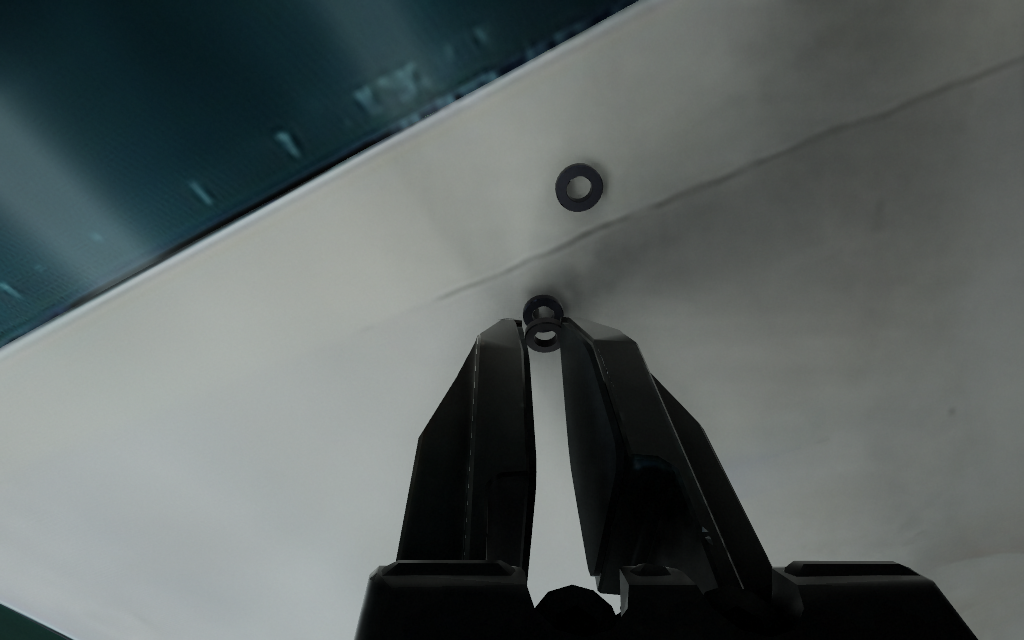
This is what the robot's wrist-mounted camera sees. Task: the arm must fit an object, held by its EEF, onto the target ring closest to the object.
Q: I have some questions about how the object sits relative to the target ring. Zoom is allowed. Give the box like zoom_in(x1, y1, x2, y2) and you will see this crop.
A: zoom_in(500, 270, 600, 370)
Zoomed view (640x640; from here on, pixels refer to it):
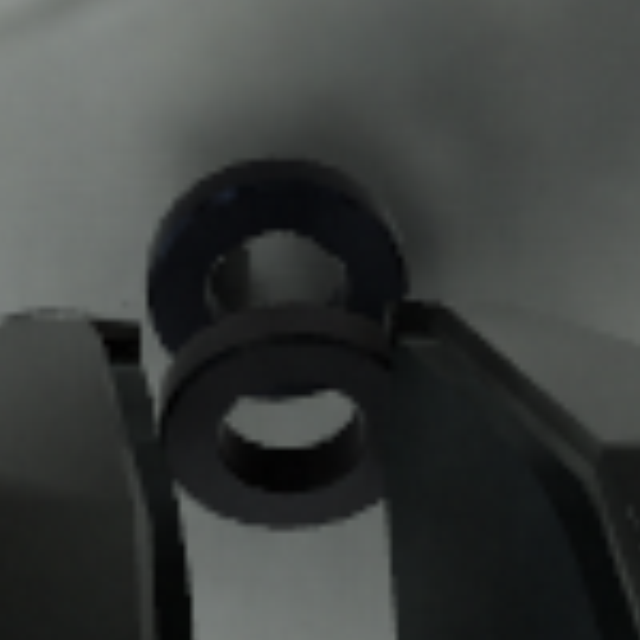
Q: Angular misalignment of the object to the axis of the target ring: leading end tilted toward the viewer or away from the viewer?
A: Toward
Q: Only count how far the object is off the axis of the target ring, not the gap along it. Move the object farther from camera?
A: No
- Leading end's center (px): (289, 397)
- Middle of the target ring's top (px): (277, 296)
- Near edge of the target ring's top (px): (264, 183)
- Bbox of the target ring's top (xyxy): [146, 183, 408, 404]
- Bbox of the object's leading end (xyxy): [156, 296, 421, 493]
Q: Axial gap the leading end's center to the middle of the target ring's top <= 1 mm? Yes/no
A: No
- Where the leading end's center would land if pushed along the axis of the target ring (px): (283, 344)
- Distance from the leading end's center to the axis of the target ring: 2.1 mm
